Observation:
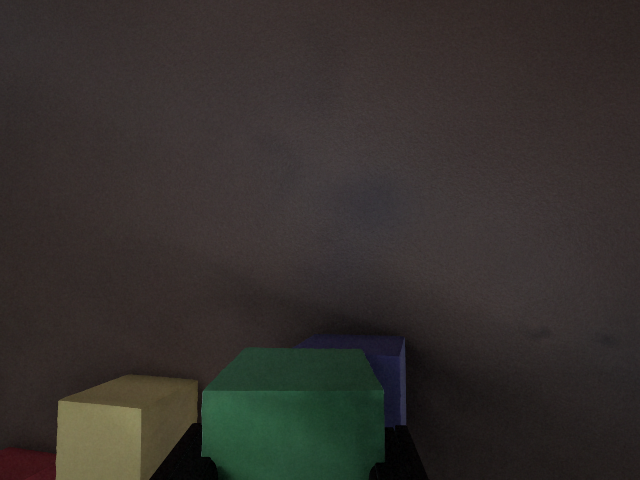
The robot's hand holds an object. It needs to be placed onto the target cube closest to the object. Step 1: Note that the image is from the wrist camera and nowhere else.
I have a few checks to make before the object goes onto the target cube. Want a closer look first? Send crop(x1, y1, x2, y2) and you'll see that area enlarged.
crop(190, 200, 470, 480)
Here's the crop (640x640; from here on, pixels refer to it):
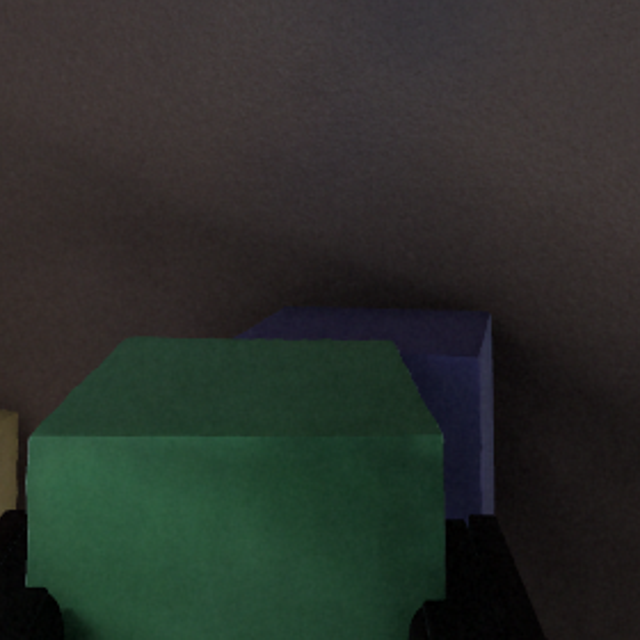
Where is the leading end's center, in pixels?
(259, 477)
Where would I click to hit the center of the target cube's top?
(345, 488)
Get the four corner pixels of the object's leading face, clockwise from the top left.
(123, 335), (395, 335), (396, 622), (122, 621)
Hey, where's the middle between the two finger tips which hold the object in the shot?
(249, 556)
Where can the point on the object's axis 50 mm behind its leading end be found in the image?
(241, 606)
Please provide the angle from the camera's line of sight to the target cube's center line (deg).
22 deg
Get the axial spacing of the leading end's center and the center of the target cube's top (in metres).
0.0135 m
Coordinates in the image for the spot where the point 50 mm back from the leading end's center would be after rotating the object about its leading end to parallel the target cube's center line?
(168, 589)
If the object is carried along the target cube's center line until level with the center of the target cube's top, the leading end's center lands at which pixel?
(276, 457)
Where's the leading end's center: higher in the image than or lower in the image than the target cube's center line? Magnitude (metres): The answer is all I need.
Higher, 0.0055 m
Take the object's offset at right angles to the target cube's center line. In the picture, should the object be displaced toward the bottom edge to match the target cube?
Yes
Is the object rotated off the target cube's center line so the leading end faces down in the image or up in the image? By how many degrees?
Up, 2 deg
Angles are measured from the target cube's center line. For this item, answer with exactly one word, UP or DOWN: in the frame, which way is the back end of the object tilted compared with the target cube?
DOWN
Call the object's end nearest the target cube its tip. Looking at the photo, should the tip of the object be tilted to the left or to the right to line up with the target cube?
To the right.
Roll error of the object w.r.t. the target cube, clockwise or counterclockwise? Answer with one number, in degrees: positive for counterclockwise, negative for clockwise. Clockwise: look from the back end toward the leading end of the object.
0
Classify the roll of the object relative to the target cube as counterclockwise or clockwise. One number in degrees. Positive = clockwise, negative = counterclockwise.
0
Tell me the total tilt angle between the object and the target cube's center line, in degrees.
13 deg
